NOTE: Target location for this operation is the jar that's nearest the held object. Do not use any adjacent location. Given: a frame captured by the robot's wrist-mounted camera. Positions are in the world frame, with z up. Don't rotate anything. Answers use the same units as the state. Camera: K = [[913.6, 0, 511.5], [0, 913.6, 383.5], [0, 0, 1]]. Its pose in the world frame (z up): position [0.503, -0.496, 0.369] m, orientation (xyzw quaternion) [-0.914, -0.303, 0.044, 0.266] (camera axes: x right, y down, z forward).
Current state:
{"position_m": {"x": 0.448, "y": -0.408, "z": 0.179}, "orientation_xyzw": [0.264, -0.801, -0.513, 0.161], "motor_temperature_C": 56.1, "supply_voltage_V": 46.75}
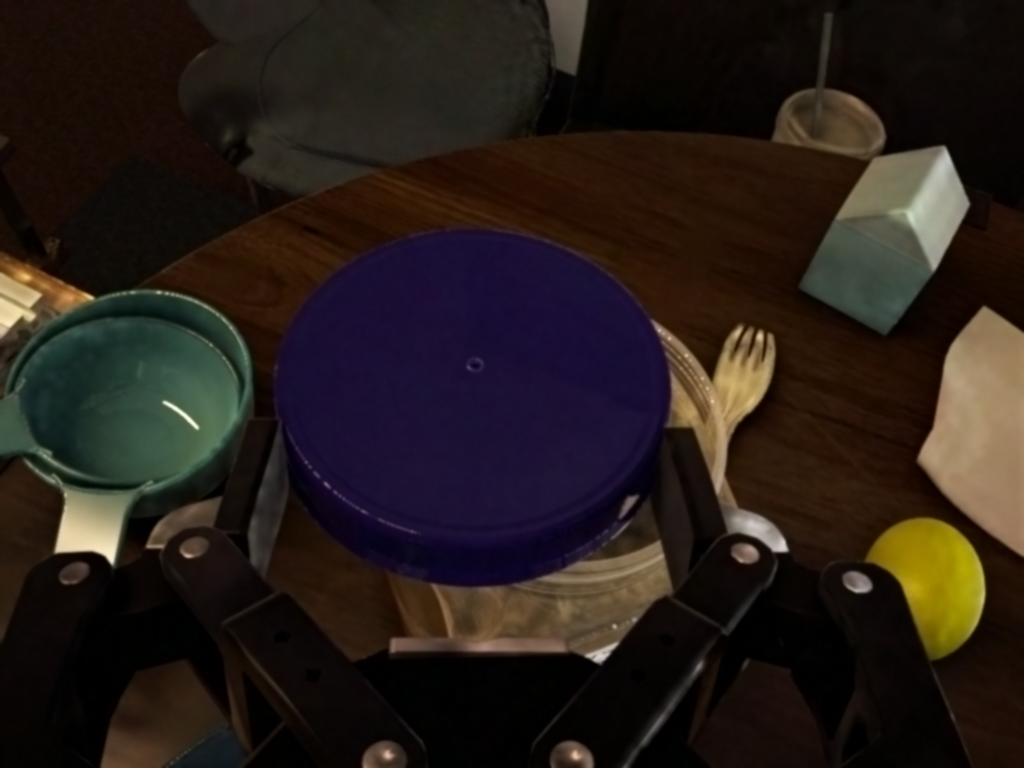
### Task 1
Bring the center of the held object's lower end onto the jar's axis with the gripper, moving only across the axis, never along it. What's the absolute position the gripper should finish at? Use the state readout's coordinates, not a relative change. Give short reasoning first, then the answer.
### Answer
Now at {"x": 0.448, "y": -0.408, "z": 0.179}
Move by {"x": 0.016, "y": 0.023, "z": 0.000}
x: 0.448 + 0.016 = 0.464
y: -0.408 + 0.023 = -0.385
z: 0.179 + 0.000 = 0.179
Answer: {"x": 0.464, "y": -0.385, "z": 0.179}
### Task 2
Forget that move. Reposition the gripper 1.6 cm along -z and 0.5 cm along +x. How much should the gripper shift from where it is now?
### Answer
{"x": 0.005, "y": 0.000, "z": -0.016}
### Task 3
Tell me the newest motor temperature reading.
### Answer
56.1 C
